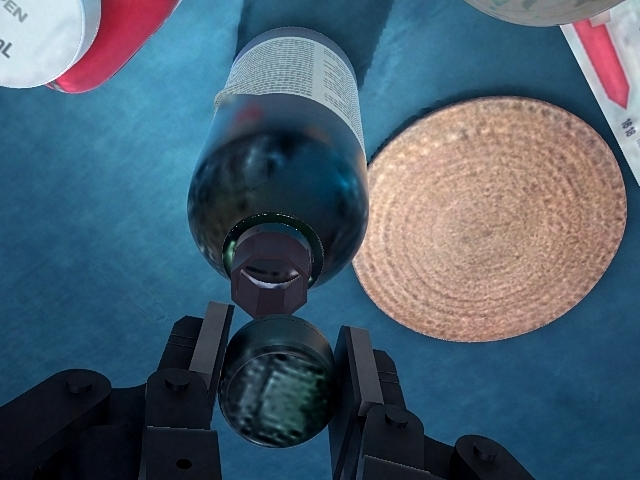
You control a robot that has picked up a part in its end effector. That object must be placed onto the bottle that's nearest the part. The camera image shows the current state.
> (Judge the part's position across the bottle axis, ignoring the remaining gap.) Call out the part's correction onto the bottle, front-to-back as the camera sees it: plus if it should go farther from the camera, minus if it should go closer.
-6 mm

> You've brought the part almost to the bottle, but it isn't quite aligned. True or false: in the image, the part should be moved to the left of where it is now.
True

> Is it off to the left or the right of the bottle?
right

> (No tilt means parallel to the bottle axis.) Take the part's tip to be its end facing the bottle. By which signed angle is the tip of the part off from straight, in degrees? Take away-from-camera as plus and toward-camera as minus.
+13.1°

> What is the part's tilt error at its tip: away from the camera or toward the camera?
The tip is off by 13.1° away from the camera.
